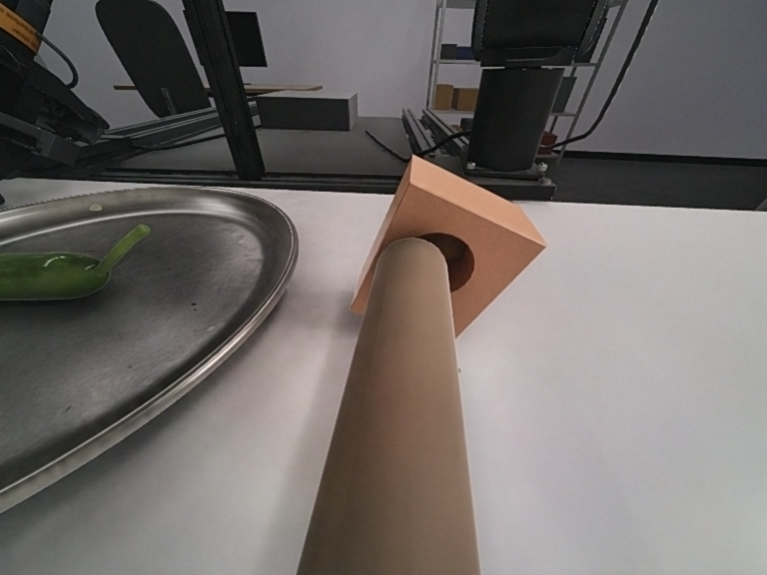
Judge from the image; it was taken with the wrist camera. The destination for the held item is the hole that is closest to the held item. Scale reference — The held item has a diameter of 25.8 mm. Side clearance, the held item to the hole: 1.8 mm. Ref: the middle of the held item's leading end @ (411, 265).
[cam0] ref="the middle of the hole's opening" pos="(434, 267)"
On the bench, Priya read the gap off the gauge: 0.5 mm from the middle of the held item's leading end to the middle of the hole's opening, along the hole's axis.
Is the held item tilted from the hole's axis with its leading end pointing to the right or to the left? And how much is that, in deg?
1° right

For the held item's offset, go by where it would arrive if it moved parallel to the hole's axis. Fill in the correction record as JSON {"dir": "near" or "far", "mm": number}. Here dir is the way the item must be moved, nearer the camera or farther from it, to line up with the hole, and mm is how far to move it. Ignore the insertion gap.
{"dir": "far", "mm": 1.4}

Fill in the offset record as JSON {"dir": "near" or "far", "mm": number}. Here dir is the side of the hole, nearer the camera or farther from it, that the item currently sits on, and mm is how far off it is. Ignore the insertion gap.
{"dir": "near", "mm": 1.4}

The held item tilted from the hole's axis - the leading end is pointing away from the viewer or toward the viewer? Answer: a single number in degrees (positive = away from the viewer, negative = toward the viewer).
1

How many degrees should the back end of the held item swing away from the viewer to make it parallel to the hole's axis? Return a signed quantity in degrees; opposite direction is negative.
1
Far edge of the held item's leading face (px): (412, 290)
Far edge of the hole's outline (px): (433, 296)
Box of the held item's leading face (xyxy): [379, 235, 445, 290]
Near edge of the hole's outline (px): (435, 232)
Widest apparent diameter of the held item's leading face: 66 px
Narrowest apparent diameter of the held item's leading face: 55 px
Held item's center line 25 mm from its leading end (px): (408, 311)
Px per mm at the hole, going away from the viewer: 2.1
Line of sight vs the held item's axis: 34°
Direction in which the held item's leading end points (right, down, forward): [0.13, -0.63, 0.77]
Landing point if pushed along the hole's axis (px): (411, 264)
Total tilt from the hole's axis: 1°
